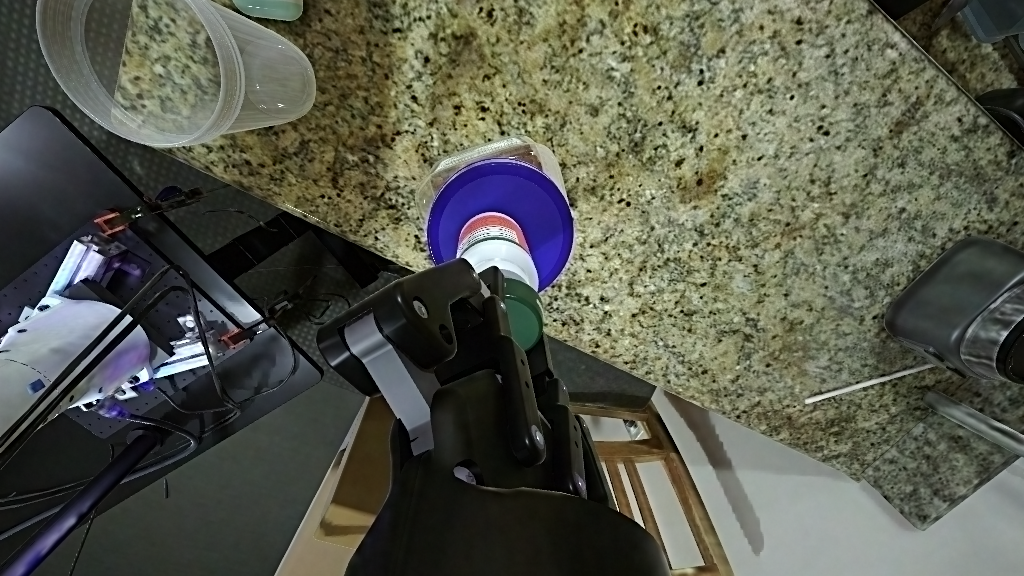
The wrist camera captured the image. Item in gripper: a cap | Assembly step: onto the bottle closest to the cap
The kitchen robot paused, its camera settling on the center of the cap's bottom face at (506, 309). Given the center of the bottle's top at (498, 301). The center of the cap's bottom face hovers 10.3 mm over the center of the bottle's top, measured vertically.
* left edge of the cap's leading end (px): (469, 310)
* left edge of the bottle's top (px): (462, 306)
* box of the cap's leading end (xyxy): [469, 277, 543, 338]
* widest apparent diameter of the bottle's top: 70 px
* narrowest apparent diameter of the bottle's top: 63 px
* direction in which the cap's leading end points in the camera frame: [0.09, -0.54, 0.84]
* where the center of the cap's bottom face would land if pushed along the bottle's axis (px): (505, 300)

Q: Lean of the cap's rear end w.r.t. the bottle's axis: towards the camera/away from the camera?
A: away

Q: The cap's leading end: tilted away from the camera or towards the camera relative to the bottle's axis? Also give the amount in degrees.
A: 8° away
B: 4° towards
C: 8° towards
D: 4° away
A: C

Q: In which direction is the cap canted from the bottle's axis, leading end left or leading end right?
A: right

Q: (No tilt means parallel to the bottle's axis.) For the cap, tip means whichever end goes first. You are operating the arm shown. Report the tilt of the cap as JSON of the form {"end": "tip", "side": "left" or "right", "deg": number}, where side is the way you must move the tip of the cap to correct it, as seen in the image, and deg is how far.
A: {"end": "tip", "side": "left", "deg": 10}

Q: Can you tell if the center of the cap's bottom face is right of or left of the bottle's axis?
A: right

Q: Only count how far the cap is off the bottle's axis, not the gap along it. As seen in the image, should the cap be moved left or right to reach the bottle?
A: Left
